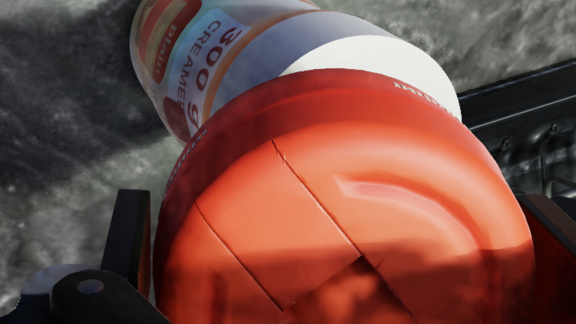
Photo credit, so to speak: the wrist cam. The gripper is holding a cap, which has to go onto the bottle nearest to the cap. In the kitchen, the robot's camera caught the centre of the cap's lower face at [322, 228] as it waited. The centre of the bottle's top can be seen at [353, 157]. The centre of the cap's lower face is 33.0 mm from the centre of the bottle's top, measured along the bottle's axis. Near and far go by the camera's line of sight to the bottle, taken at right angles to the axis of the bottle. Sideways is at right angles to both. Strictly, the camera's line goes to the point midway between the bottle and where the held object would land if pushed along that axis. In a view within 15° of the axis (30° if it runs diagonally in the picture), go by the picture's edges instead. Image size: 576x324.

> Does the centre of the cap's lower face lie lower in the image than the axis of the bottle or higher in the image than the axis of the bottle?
lower
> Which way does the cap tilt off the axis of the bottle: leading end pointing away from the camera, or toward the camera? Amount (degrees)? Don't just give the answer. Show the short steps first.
Leading end at [322, 228]
30 mm back along its center line: [347, 307]
If it were straight, that would be at [387, 297]
The difference has a component of 19.6 px toward the camera
At about 4.24 px/mm, that's 19.6 / 4.24 = 4.6 mm
Its rear end leans asin(4.6 / 30) = 9° that way, so its leading end points away from the camera
Answer: 9 degrees away
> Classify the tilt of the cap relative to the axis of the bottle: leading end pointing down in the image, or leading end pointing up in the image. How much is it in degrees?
12 degrees up
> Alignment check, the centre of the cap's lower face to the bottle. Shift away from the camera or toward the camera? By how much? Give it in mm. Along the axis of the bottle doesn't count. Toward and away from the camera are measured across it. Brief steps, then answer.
Leading end at [322, 228], bottle at [353, 157]
Gap along the axis ≈ 33.0 mm
Pushed straight on, it lands at [270, 174]
Its miss has a component of 50.4 px toward the camera
Scale that way ≈ 3.21 px/mm
Offset = 50.4 / 3.21 = 15.7 mm
Answer: 15.7 mm away
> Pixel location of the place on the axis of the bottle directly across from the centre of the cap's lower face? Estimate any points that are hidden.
[417, 206]
